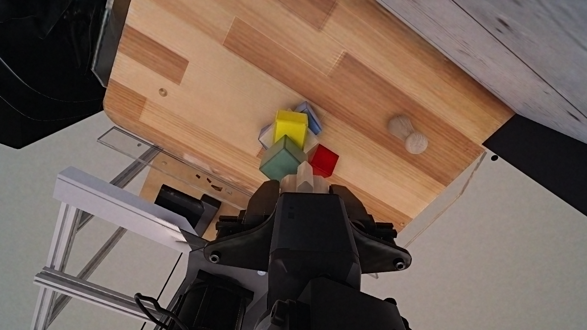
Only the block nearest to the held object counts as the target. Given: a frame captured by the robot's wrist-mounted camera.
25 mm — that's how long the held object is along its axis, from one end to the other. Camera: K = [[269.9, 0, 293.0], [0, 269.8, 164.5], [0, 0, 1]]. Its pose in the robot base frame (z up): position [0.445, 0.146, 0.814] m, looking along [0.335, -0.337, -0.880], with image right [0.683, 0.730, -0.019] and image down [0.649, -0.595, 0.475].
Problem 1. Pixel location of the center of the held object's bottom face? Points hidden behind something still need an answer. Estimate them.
(304, 180)

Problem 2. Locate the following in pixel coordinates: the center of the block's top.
(283, 171)

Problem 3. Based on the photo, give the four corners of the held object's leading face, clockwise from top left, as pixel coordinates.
(280, 179), (305, 159), (328, 181), (303, 199)

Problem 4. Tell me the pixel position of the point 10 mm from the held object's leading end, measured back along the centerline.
(304, 188)

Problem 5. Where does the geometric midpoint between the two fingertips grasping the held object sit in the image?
(303, 195)

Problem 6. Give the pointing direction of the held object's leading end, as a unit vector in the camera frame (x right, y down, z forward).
[0.03, -0.51, 0.86]

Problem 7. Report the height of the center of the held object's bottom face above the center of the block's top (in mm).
19.3 mm

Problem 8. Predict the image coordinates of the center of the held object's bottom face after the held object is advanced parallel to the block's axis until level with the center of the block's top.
(303, 167)

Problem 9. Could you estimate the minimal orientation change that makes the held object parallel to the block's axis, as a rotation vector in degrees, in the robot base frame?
[-2, -1, 0]

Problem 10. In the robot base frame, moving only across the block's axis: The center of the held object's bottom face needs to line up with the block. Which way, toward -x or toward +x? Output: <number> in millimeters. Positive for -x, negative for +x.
8.6

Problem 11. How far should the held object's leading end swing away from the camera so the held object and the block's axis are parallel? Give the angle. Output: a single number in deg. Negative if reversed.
2

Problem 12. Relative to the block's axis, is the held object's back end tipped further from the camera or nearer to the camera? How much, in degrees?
Further, 2 deg

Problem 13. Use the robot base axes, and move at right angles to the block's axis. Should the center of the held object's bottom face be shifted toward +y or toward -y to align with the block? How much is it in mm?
-y, 13.9 mm

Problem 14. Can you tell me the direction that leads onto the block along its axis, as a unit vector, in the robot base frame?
[0.00, 0.00, -1.00]

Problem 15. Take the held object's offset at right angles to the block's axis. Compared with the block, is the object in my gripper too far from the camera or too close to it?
It's too close to the camera.

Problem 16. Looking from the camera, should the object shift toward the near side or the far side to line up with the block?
Far side

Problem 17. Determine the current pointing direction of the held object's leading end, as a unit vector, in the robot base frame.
[-0.02, 0.04, -1.00]
